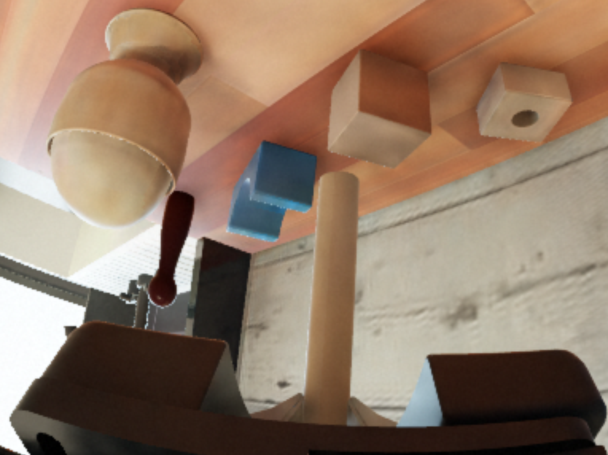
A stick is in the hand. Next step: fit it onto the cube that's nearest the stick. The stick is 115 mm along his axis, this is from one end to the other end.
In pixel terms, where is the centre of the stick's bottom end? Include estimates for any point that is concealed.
(339, 179)
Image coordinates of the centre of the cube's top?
(378, 143)
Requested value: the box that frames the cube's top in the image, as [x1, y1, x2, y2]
[326, 110, 433, 169]
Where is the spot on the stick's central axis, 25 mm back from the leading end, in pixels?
(336, 240)
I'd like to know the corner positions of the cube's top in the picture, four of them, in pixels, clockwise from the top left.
(358, 110), (433, 134), (394, 169), (326, 151)
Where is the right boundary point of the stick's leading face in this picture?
(359, 180)
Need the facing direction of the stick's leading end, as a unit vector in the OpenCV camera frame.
[0.05, -0.86, 0.50]
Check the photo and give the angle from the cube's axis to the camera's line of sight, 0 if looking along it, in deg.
57
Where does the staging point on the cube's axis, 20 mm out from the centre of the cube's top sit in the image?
(377, 192)
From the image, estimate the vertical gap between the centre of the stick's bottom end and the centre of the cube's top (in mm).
6.7
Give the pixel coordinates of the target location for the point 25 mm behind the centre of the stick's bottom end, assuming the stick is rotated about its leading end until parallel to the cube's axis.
(335, 240)
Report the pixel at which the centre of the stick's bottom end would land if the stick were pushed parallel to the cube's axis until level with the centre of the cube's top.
(340, 165)
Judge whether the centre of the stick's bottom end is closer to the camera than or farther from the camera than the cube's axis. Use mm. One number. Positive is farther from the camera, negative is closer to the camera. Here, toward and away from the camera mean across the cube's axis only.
16.8
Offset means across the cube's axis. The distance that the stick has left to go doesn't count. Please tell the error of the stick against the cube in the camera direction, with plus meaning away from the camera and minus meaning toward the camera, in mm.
+16.8 mm
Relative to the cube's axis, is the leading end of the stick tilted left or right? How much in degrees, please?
1° left
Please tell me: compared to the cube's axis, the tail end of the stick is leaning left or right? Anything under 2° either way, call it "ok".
ok
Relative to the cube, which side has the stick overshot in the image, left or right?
Left
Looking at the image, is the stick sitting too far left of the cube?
Yes
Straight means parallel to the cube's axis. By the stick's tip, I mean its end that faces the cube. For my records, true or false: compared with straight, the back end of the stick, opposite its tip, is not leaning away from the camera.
False
